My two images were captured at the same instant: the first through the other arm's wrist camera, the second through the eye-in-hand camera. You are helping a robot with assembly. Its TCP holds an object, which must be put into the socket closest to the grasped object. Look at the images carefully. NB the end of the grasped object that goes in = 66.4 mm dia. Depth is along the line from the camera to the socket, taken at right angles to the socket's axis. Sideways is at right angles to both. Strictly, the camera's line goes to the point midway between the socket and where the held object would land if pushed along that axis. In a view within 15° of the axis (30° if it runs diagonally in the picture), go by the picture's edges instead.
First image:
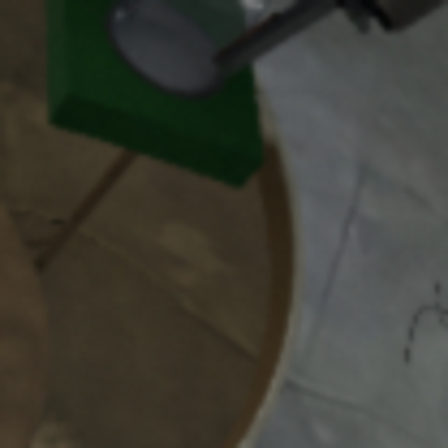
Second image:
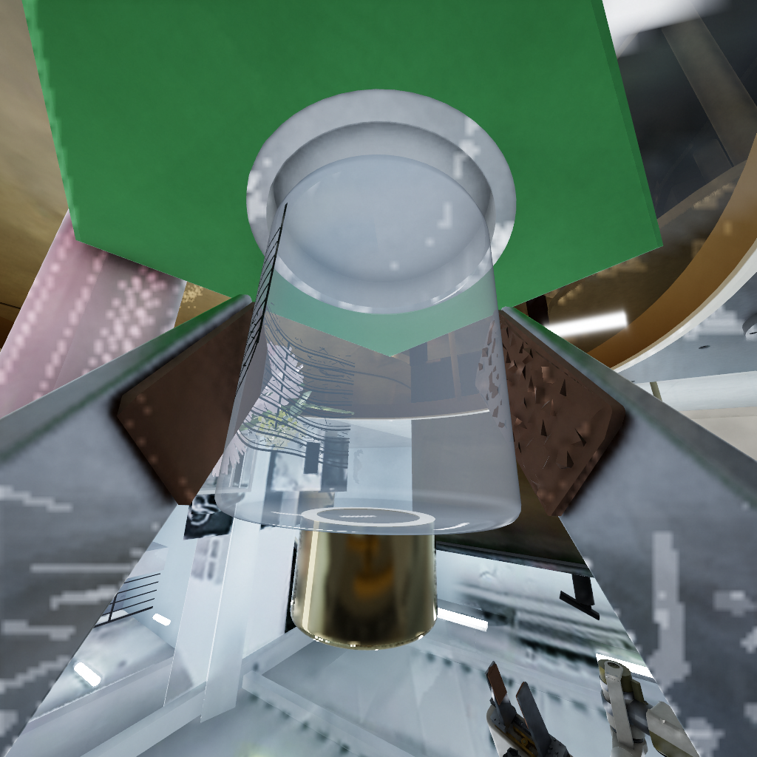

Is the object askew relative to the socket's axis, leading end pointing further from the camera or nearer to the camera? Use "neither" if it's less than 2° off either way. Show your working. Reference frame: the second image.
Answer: If it were straight, the object would be seen about 49° from end-on
It's seen about 48° from end-on
Its tail end leans 49 - 48 = 1° nearer to the camera, so its leading end points further from the camera
So: neither
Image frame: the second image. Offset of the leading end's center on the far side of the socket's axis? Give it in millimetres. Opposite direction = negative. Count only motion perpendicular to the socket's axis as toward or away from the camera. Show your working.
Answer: The second image: leading end at (379, 259), socket at (380, 248)
The first image: leading end at (163, 47), socket at (166, 46)
Let g be the gap along the axis, d the offset away from the second image's camera, and s the offset to the right in the second image
s ≈ 0.0 mm
In the second image it looks 3.3 mm out along the axis: 0.73 g + 0.69 d = 3.3
In the first image it looks -1.5 mm out along the axis: 0.76 g - 0.59 d - 0.26 s = -1.5
Solving: g = 1.0 mm, d = 3.8 mm
So: +3.8
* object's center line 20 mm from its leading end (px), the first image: (177, 26)
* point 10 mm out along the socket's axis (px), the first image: (173, 36)
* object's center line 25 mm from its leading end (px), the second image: (376, 326)
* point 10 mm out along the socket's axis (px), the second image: (379, 274)
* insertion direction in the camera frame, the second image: [0.03, -0.95, 0.31]
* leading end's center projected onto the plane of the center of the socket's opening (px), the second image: (379, 256)
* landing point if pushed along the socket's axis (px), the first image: (162, 48)
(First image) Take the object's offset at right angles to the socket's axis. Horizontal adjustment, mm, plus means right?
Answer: 1.5 mm
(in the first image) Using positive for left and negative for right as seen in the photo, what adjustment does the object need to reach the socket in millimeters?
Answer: -1.5 mm
